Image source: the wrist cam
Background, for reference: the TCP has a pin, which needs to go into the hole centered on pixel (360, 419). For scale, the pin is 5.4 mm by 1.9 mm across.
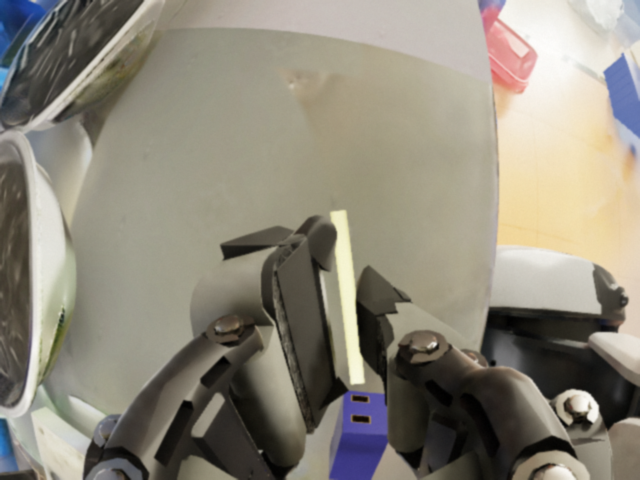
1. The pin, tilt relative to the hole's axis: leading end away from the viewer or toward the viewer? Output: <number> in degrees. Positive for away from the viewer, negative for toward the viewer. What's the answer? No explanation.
-3
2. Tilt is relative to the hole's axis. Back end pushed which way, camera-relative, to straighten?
Toward the camera.
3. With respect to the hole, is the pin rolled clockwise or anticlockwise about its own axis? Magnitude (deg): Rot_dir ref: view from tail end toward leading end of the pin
Hard to tell from this view: probably between 14° clockwise and 14° anticlockwise. I'd look again from closer, or from another side.
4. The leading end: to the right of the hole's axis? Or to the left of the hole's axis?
Left
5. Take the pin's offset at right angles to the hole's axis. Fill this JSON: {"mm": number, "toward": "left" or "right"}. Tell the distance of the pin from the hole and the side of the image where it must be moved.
{"mm": 5.4, "toward": "right"}
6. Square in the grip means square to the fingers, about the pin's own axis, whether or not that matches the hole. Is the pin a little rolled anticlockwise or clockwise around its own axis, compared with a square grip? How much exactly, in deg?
Hard to tell from this view: somewhere between 9° clockwise and 19° anticlockwise. I'd look again from closer, or from another side.
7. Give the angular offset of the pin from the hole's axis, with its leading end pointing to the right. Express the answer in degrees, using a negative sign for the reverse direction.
+16
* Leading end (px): (357, 382)
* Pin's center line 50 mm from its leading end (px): (344, 258)
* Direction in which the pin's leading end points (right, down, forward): [0.13, 0.99, 0.08]
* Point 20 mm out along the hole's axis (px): (370, 386)
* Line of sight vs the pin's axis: 56°
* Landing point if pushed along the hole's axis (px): (348, 418)
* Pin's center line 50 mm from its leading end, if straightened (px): (383, 262)
